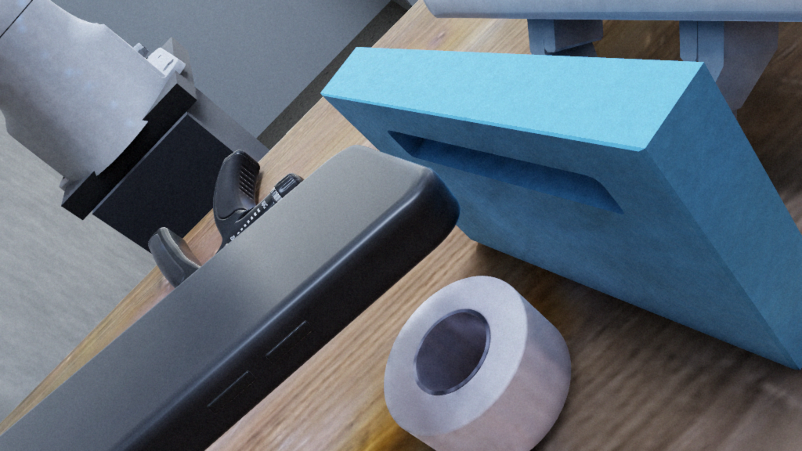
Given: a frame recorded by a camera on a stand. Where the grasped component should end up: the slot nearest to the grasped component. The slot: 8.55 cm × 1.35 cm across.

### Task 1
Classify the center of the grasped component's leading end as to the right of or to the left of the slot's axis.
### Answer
Left
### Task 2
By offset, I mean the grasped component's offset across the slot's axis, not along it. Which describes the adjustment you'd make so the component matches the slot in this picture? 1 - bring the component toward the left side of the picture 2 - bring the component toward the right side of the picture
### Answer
2
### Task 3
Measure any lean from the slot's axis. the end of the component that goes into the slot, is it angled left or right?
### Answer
right
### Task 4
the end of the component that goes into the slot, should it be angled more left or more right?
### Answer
left
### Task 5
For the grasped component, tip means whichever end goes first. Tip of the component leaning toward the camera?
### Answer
Yes
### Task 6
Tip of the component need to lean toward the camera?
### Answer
No
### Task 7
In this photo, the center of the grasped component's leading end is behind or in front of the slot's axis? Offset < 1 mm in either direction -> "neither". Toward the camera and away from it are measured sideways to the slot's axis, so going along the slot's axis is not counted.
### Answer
In front
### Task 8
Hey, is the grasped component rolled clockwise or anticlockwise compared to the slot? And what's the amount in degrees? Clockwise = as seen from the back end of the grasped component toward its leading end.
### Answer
13.1° anticlockwise
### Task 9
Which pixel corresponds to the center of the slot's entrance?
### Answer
(484, 164)
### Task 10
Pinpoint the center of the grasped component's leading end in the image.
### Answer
(402, 168)
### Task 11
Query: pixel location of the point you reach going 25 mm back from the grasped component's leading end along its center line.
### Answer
(326, 233)
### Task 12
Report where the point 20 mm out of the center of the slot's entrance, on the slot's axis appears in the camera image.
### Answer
(439, 227)
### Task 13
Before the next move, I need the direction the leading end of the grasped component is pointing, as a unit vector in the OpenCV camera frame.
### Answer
[0.75, -0.65, 0.10]
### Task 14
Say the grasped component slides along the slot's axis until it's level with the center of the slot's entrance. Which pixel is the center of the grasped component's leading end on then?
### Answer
(434, 124)
